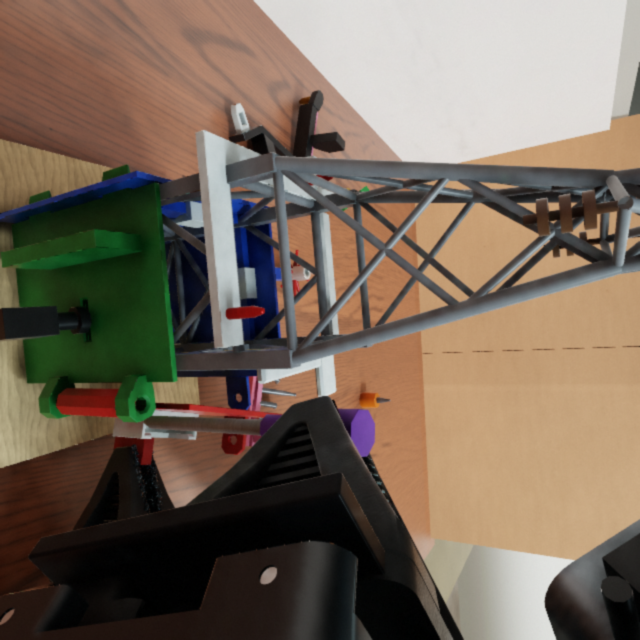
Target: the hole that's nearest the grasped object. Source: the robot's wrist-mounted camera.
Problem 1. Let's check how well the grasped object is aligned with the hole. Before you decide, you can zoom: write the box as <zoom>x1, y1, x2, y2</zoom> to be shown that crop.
<zoom>90, 360, 190, 460</zoom>
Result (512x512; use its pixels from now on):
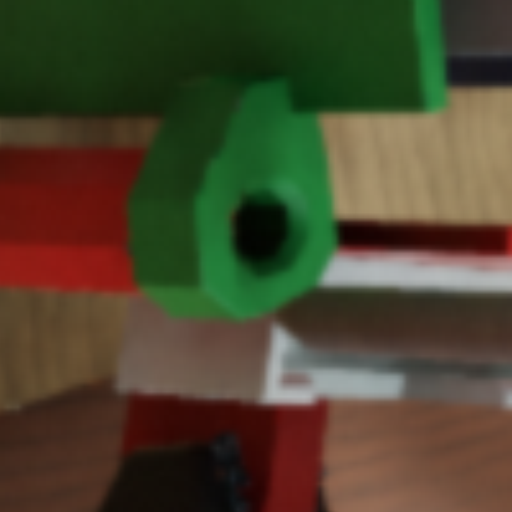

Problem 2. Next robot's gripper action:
Swing the grasped object's back end 8.2° away from the camera, pivoting on its leading end. Move the grasped object 8.2 mm up in the image and 0.7 mm away from the camera. Then push it straight in.
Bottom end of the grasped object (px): (284, 315)
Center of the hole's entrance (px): (269, 226)
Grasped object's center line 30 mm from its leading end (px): (486, 326)
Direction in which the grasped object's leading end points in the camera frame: [-0.80, 0.10, 0.59]
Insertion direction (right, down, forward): [-0.88, 0.07, 0.48]
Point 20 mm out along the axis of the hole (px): (423, 230)
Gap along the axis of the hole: 4.1 mm
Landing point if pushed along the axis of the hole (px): (253, 314)
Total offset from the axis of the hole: 8.2 mm
